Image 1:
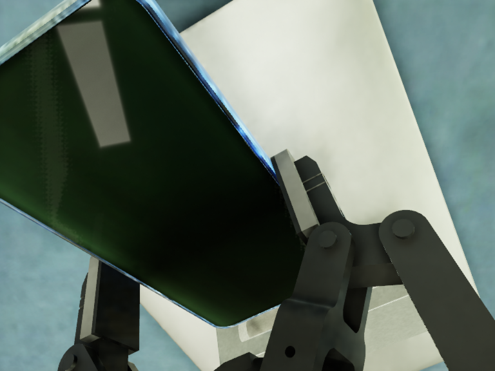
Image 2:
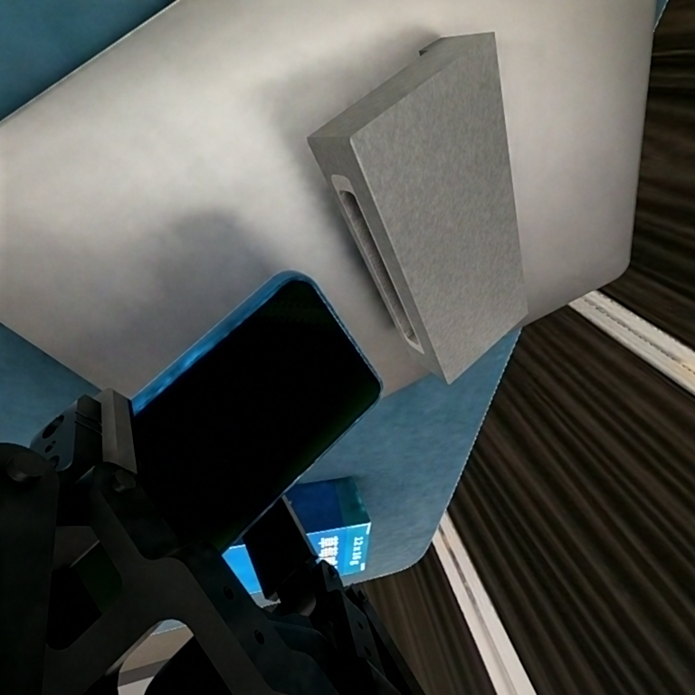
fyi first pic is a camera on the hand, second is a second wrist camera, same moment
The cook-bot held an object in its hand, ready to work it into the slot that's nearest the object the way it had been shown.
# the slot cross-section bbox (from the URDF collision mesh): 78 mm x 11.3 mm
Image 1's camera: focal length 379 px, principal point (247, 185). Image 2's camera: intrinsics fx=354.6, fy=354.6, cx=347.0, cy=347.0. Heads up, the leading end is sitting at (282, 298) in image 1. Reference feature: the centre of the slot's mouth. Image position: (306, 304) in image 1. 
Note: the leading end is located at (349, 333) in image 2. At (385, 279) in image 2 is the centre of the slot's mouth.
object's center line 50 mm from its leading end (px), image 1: (235, 256)
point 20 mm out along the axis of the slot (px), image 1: (293, 289)
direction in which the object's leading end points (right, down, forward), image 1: [0.48, 0.56, 0.68]
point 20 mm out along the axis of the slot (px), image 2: (347, 310)
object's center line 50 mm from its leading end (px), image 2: (252, 423)
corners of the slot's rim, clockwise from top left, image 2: (336, 189), (353, 192), (421, 347), (405, 337)
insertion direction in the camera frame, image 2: [0.76, -0.64, 0.14]
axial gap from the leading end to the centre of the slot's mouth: 25.4 mm
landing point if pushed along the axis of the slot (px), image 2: (397, 294)
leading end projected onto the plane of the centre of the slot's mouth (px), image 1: (299, 316)

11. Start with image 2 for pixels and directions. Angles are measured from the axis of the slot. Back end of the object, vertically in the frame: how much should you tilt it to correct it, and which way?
3°, up

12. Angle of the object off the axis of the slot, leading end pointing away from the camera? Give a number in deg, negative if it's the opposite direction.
0

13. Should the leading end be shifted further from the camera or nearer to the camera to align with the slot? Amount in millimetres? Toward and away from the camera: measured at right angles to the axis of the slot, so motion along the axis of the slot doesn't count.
further, 0.6 mm

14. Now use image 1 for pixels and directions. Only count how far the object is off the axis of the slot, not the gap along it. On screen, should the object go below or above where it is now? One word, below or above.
above

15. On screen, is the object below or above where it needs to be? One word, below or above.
below
